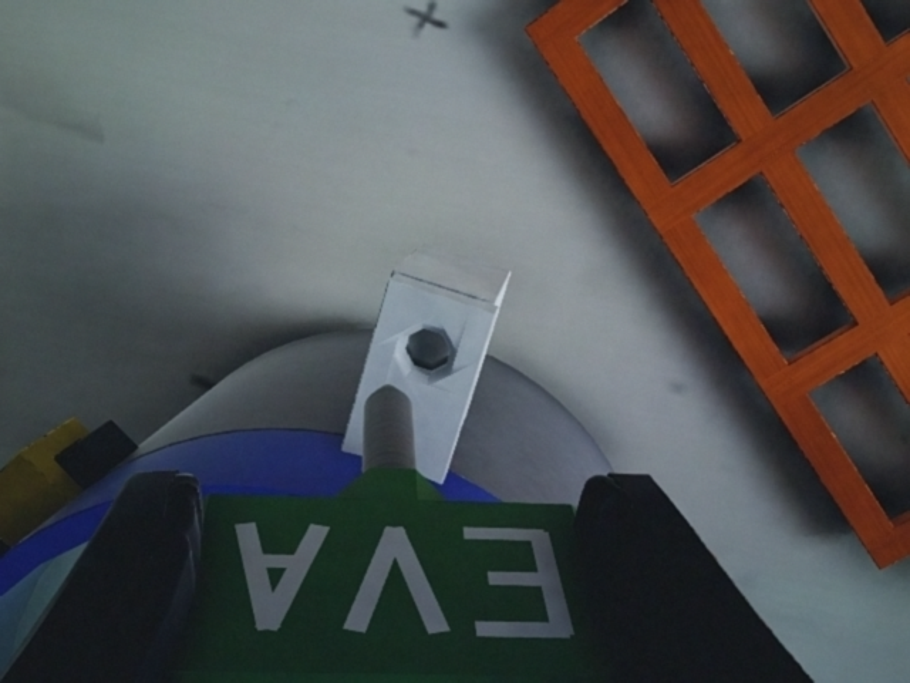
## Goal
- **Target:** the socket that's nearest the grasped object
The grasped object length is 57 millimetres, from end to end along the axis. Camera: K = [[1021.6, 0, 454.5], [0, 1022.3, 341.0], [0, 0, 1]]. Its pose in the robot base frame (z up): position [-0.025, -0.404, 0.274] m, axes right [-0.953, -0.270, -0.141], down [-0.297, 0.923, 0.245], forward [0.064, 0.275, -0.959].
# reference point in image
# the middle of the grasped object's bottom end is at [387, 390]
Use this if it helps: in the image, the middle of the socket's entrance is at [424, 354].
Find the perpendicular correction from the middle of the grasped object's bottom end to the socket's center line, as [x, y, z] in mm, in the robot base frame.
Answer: [0.1, 4.8, 0.0]
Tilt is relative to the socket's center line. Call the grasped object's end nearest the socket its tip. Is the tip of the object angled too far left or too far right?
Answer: Too far left
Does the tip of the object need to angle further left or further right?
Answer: Further right
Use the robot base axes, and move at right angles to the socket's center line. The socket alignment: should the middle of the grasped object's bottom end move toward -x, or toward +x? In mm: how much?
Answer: +x, 0.1 mm
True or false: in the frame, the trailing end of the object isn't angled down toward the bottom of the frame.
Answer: False
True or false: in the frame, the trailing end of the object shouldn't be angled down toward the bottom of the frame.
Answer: True
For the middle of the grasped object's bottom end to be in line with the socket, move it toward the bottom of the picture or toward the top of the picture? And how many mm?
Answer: Down, 4.6 mm
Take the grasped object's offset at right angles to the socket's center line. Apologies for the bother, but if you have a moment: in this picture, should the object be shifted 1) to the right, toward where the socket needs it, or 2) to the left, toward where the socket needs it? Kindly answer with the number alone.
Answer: 2
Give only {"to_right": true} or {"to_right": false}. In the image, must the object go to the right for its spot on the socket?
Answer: {"to_right": false}
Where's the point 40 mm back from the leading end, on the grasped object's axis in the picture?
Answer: [391, 593]
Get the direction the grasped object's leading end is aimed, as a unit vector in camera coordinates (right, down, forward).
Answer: [-0.07, -0.42, 0.91]
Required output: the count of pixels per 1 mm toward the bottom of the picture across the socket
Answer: 6.0
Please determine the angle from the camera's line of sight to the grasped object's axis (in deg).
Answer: 28°
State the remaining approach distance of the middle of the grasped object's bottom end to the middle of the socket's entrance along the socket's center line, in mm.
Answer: 35.2 mm
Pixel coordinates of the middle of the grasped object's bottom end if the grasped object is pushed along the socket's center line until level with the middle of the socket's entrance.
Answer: [432, 326]
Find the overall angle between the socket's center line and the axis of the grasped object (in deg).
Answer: 16°
